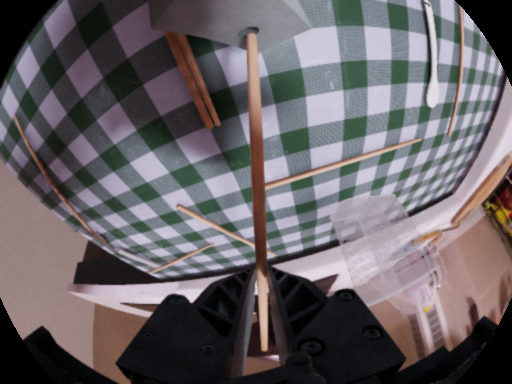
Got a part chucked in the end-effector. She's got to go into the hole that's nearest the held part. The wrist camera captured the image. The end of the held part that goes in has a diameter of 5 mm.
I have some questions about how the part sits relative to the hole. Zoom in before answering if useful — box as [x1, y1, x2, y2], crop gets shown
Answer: [200, 20, 300, 120]
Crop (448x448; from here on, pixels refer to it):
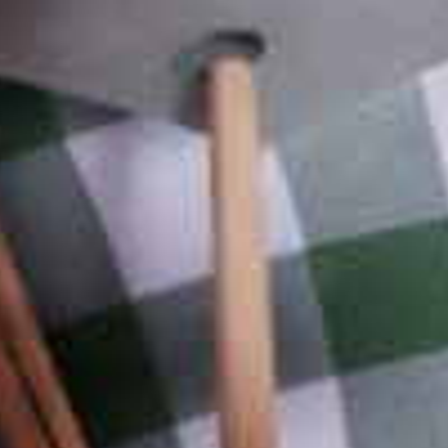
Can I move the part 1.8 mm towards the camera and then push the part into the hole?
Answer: Not yet. That move goes the wrong way. Tilt the part's rear end 14° right and 4° towards the camera, pivoting on its leading end. Shift the part 1.8 mm away from the camera. Then guide it straight in.
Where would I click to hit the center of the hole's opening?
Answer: [217, 56]
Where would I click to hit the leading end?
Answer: [230, 63]
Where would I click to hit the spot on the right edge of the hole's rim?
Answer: [264, 42]
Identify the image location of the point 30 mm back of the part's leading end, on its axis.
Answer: [243, 347]
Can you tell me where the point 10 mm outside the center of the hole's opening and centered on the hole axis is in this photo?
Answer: [246, 133]
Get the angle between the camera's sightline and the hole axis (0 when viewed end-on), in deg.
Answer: 58°
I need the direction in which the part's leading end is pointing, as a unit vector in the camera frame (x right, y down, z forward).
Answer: [-0.04, -0.93, -0.35]
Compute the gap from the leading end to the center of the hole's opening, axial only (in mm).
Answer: 2.5 mm
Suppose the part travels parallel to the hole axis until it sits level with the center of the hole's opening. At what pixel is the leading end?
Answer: [223, 45]
